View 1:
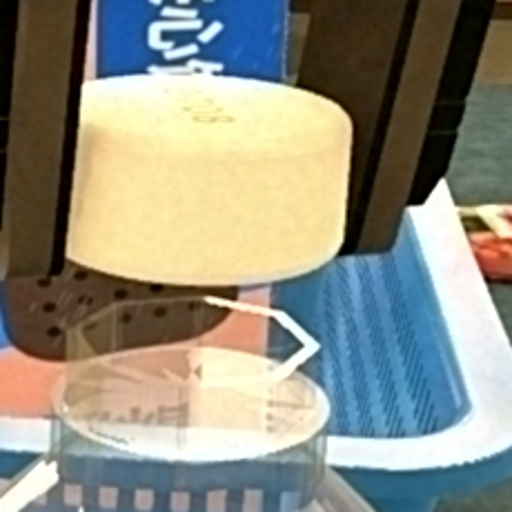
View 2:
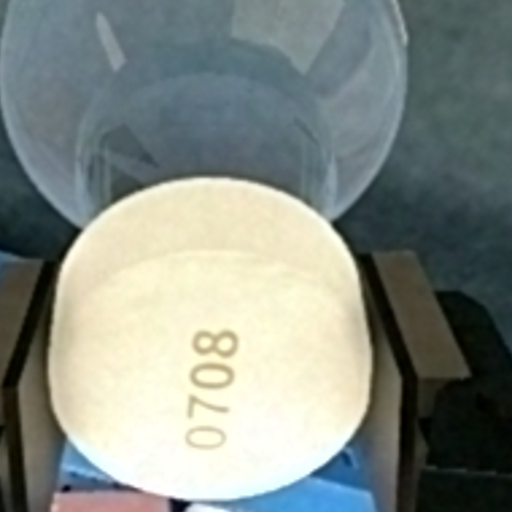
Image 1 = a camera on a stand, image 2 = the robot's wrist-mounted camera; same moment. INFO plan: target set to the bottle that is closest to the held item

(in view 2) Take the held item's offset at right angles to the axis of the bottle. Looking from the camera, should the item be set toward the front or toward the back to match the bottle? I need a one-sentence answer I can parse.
It should be set toward the front.
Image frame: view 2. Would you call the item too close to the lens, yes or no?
No
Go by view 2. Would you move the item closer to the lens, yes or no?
Yes
